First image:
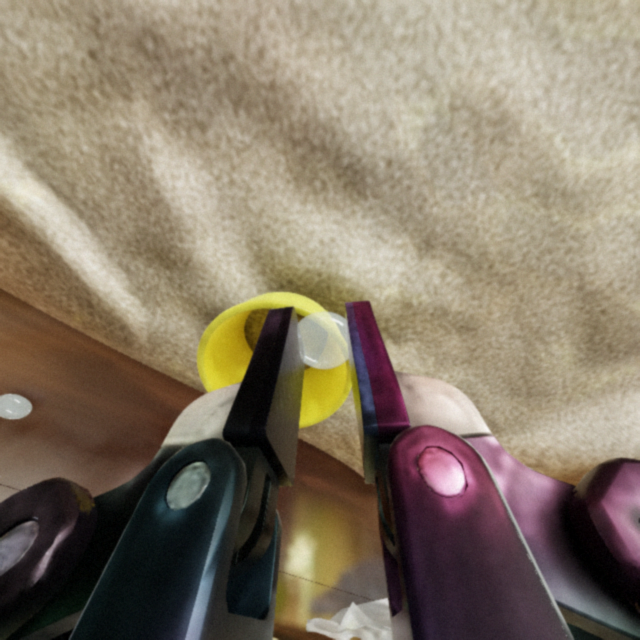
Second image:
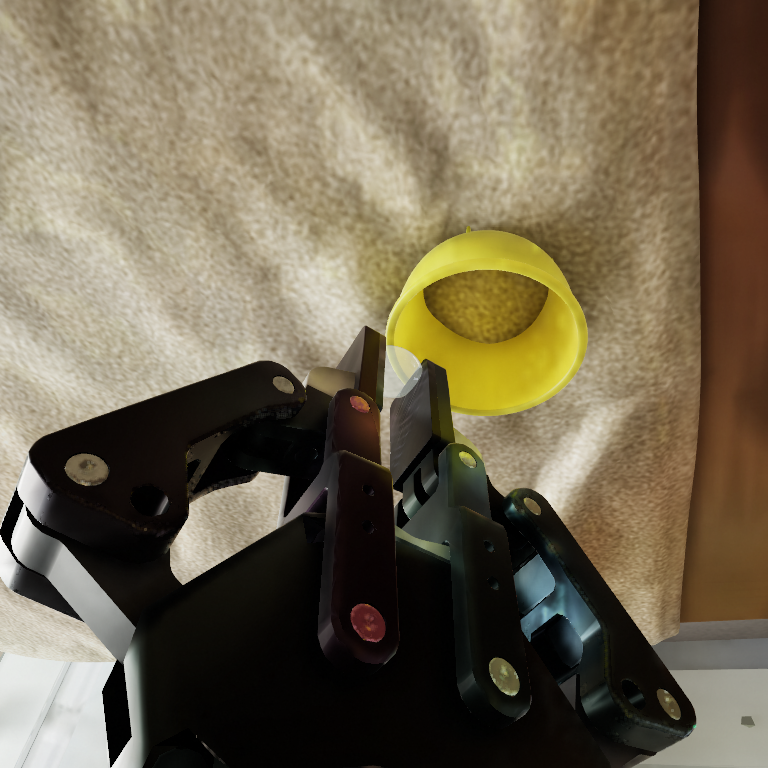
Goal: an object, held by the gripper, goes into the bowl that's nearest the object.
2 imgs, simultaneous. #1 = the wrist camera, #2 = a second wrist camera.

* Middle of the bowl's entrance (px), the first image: (274, 375)
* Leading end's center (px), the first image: (323, 335)
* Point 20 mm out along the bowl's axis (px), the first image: (260, 418)
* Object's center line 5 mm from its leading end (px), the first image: (323, 344)
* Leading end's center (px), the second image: (392, 365)
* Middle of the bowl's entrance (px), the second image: (483, 348)
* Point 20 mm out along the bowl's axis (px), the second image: (483, 394)
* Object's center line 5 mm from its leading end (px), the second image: (390, 376)
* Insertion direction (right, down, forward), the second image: [0.12, -0.68, 0.72]
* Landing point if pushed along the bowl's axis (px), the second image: (393, 354)
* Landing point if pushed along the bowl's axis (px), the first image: (323, 328)
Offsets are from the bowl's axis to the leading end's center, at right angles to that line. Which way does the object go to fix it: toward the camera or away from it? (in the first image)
Away from the camera, 23.8 mm.
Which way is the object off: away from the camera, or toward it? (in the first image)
toward
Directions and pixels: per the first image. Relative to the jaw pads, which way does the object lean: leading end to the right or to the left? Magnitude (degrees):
Left, 1°
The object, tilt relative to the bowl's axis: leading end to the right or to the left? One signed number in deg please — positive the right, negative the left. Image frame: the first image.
-1
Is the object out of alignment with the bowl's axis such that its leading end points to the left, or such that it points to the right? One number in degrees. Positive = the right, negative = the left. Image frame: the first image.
-1
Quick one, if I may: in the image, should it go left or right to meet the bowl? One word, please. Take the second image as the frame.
right
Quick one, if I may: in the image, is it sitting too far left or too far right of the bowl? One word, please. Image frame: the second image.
left
